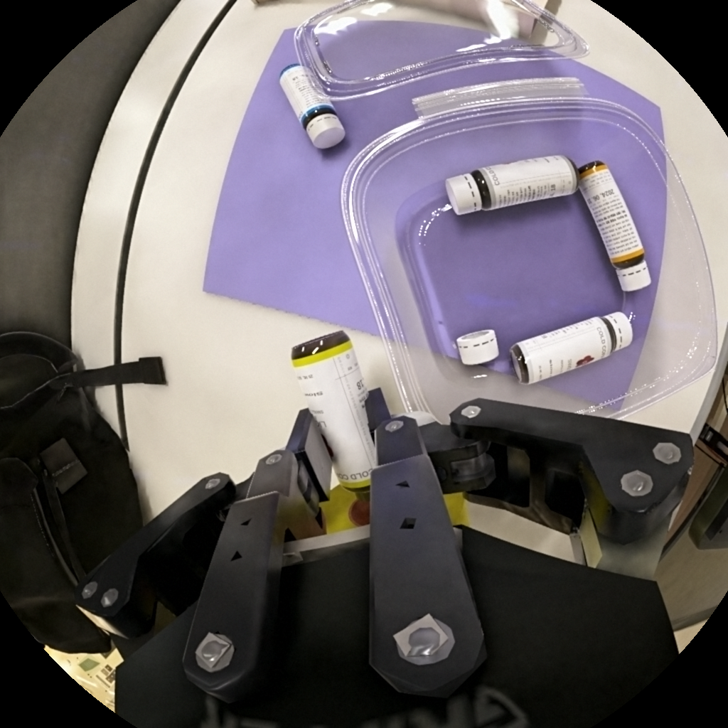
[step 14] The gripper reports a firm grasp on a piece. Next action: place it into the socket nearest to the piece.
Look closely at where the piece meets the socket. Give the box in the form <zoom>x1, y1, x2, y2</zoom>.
<zoom>210, 250, 530, 570</zoom>
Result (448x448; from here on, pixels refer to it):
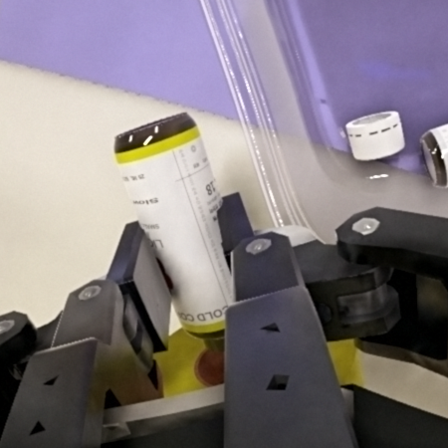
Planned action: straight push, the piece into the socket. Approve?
Yes. It's lined up and straight, so slide it straight in.
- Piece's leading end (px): (227, 335)
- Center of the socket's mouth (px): (240, 356)
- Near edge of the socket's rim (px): (250, 383)
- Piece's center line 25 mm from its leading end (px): (202, 270)
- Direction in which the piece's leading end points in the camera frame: [0.30, 0.94, 0.18]
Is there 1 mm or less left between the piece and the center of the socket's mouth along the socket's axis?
No
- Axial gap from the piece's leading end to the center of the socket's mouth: 10.0 mm
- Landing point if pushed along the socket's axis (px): (235, 359)
